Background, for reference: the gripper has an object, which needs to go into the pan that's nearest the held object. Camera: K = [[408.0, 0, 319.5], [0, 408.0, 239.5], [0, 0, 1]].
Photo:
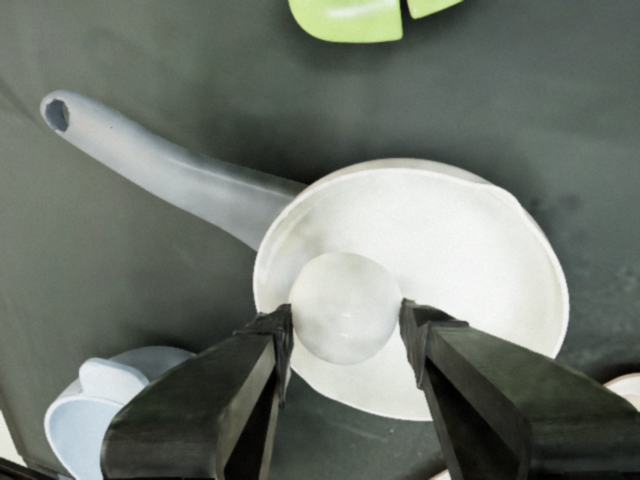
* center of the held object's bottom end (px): (348, 293)
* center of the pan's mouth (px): (395, 314)
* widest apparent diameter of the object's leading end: 106 px
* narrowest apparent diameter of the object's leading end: 77 px
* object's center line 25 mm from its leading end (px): (333, 346)
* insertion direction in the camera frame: [0.26, -0.48, 0.84]
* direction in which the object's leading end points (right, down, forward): [0.24, -0.56, 0.79]
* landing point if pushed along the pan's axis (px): (352, 282)
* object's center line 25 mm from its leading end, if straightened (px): (332, 340)
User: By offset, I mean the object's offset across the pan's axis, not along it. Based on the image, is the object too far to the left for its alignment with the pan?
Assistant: Yes
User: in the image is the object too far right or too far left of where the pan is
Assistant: too far left
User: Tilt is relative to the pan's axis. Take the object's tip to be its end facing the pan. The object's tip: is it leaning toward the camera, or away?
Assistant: toward
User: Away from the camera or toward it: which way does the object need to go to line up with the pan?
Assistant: away
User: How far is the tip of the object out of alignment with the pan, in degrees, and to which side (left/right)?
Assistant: 2 degrees, left
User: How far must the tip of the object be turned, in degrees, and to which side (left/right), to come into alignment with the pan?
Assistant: 2 degrees, right
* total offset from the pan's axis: 0.021 m
